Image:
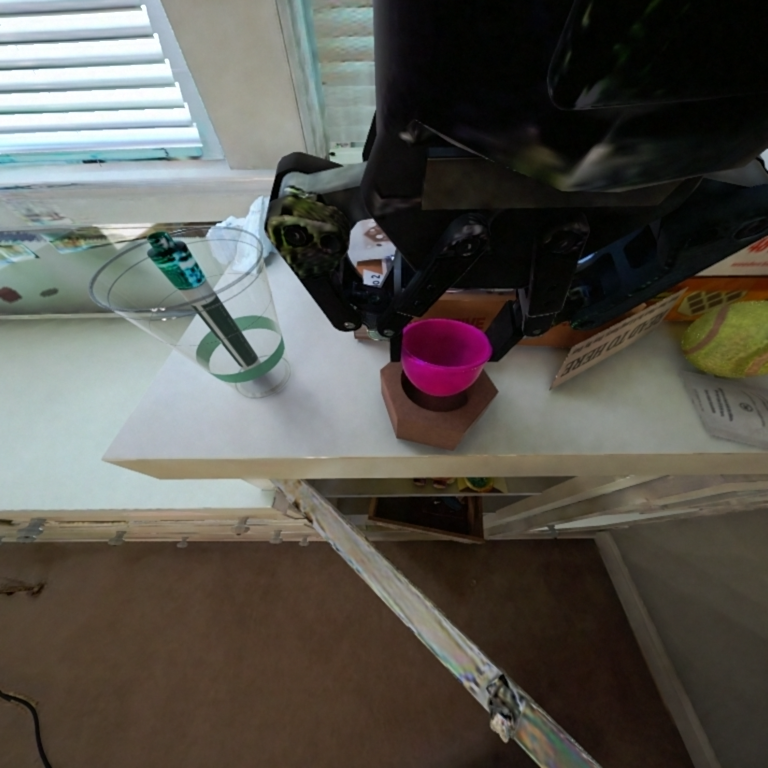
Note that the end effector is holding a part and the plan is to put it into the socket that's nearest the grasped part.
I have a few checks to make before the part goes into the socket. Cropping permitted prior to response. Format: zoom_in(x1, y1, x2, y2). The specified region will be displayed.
zoom_in(350, 320, 490, 460)
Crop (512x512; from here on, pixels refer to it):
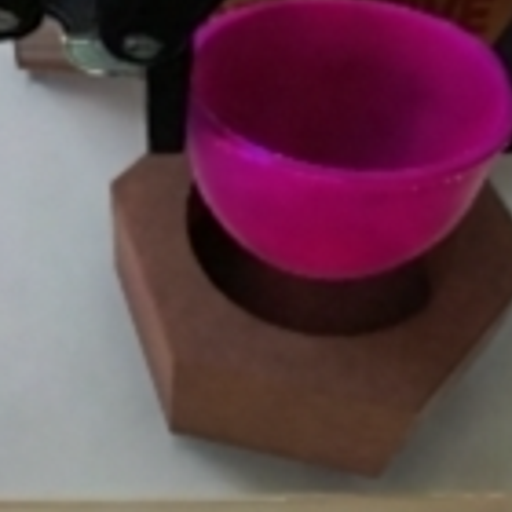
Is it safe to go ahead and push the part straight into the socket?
No. Swing the part's tail end 3° right and 12° to the near side, pivoting on its bottom. Move the part 0.34 cm to the far side. Then push it straight in.
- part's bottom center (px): (318, 221)
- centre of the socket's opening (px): (319, 218)
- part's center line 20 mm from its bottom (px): (333, 141)
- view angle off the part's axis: 49°
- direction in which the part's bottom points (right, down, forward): [0.01, 0.74, 0.67]
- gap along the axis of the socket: 0.35 cm
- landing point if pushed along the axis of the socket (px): (315, 231)
